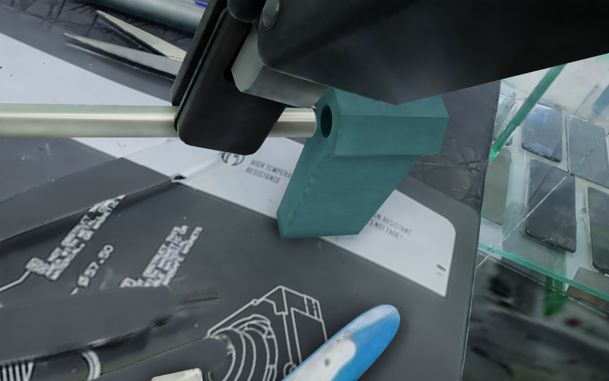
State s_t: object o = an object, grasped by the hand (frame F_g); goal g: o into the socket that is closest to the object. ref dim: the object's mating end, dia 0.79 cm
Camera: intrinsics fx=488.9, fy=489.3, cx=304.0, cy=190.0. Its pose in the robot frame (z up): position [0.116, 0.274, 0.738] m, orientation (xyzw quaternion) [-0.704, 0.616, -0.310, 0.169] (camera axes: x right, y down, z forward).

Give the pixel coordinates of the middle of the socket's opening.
[326, 121]

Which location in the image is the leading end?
[313, 122]

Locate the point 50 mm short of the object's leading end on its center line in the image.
[120, 121]

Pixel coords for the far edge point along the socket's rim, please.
[320, 121]

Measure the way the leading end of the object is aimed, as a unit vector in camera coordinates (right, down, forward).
[0.95, -0.03, 0.30]

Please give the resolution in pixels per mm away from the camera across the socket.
1.2

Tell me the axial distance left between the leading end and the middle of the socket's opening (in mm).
5 mm

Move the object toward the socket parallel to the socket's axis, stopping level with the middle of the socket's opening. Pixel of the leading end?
[330, 123]

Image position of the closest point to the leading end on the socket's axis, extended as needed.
[309, 121]

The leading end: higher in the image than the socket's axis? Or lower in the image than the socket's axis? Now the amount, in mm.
0 mm

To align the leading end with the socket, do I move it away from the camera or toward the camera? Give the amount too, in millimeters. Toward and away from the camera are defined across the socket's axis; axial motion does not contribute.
away, 4 mm

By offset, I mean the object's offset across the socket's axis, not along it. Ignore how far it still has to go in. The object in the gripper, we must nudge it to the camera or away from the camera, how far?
Away from the camera, 4 mm.

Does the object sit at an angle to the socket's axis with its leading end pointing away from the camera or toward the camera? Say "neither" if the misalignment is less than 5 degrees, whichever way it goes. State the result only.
neither

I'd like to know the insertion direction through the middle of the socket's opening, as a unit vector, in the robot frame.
[0.26, -0.96, 0.00]

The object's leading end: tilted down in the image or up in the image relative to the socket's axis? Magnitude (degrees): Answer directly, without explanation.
up, 1 degree

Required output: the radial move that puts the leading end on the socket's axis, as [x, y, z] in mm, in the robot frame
[2.9, 0.8, -2.2]

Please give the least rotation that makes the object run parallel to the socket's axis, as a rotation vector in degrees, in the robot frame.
[1, 0, 0]

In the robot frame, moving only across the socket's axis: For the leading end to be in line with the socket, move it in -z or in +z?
-z
